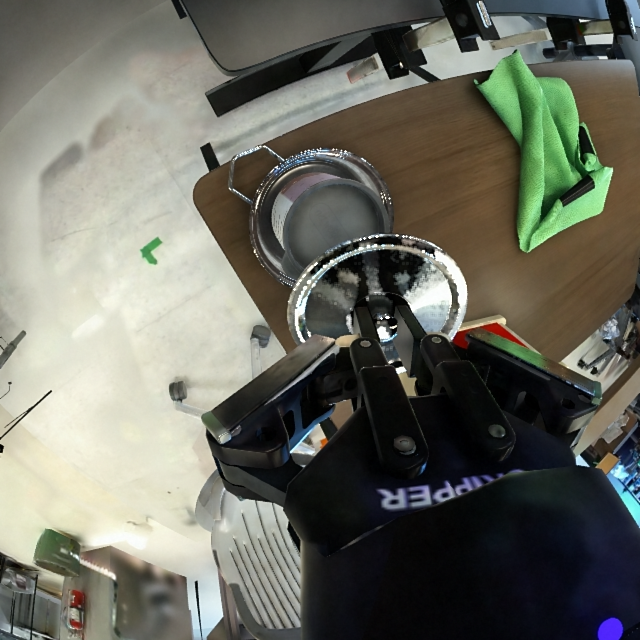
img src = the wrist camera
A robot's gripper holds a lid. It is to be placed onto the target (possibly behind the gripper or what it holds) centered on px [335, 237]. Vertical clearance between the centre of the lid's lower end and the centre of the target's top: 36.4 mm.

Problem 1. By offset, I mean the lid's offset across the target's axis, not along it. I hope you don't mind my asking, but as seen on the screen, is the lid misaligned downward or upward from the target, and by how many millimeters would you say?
Downward, 34 mm
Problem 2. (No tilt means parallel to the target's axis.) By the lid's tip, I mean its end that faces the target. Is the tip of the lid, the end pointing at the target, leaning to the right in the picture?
Yes
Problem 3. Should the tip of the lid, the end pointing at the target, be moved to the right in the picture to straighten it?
No
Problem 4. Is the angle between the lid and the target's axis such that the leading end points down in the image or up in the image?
Up
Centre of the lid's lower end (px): [379, 314]
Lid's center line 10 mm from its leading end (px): [382, 327]
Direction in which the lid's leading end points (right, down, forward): [-0.01, -0.66, 0.75]
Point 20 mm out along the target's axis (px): [346, 246]
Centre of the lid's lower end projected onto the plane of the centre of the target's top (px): [356, 287]
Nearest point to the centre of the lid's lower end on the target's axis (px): [357, 256]
